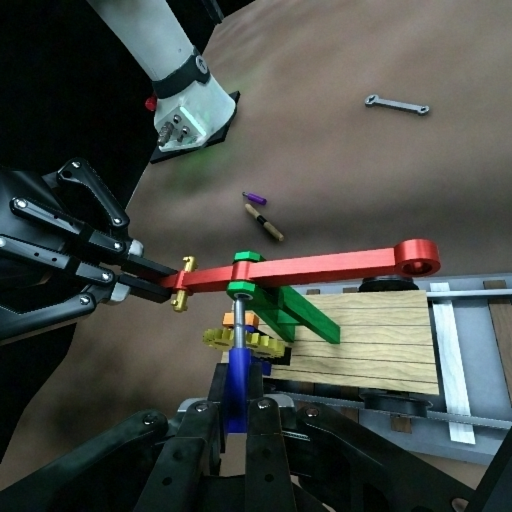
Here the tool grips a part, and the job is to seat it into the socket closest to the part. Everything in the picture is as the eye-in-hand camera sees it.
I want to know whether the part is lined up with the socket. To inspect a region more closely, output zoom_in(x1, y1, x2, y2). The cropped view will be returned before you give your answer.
zoom_in(200, 250, 300, 350)
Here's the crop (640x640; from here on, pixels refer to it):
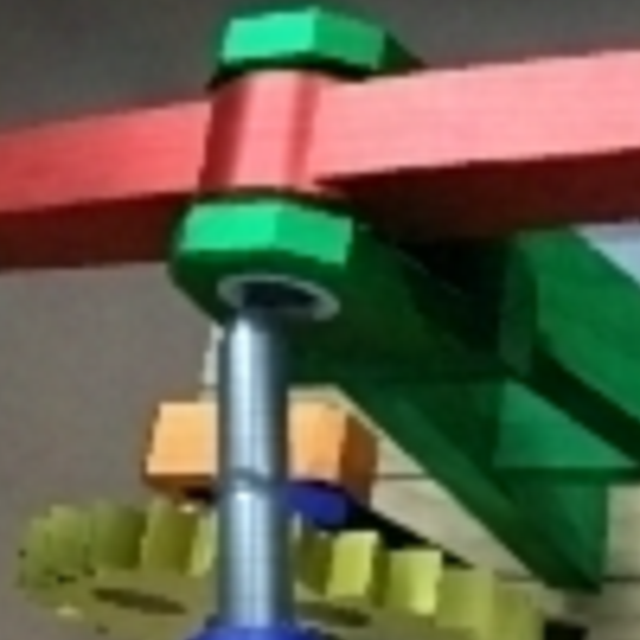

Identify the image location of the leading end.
(252, 313)

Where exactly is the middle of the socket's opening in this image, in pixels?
(277, 296)

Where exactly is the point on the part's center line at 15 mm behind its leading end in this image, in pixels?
(253, 463)

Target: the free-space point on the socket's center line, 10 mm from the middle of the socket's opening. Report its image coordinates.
(260, 396)

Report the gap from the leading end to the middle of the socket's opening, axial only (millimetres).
1

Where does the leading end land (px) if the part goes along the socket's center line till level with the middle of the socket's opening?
(255, 299)

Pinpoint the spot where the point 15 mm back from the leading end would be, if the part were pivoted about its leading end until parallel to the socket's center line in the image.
(224, 464)

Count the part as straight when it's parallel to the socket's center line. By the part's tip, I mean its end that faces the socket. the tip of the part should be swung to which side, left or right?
right

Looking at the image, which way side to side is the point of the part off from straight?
Left

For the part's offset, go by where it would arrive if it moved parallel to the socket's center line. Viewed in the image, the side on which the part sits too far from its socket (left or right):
Left

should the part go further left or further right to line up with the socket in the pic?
further right

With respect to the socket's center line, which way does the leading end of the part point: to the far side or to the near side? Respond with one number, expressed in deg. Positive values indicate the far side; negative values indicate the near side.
5

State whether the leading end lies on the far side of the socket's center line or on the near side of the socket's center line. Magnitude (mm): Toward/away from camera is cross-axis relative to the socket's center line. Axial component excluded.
2 mm to the far side
